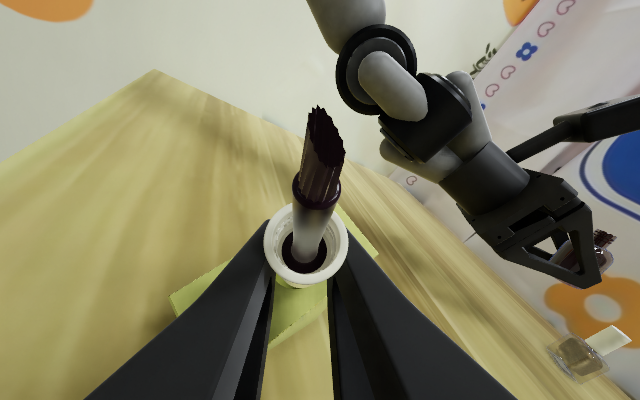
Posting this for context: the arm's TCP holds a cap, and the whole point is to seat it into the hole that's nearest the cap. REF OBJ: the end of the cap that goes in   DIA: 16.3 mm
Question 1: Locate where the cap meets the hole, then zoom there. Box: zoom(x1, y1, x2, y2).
zoom(240, 120, 420, 300)
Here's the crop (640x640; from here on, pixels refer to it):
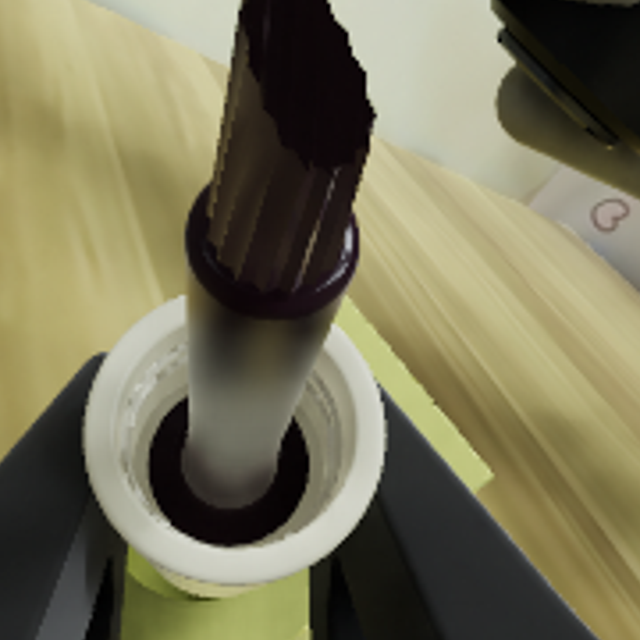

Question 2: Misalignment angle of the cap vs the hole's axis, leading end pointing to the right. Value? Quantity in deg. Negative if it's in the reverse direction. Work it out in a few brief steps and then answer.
Leading end at (218, 514)
50 mm back along its center line: (247, 378)
If it were straight, that would be at (305, 280)
The difference has a component of 56.5 px to the left
At about 21.14 px/mm, that's 56.5 / 21.14 = 2.7 mm
Its tail end leans asin(2.7 / 50) = 3° that way, so its leading end points to the right
=> +3

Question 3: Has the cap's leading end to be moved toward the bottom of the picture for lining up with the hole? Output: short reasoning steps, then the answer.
Leading end at (218, 514), hole at (198, 504)
Gap along the axis ≈ 7.9 mm
Pushed straight in, it lands at (212, 531)
Its miss has a component of 26.2 px toward the bottom of the picture
Scale that way ≈ 9.18 px/mm
Offset = 26.2 / 9.18 = 2.9 mm
=> no
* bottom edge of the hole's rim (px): (193, 601)
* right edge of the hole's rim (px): (288, 507)
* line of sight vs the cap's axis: 7 degrees
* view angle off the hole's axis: 14 degrees
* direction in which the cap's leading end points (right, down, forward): [-0.10, 0.38, 0.92]
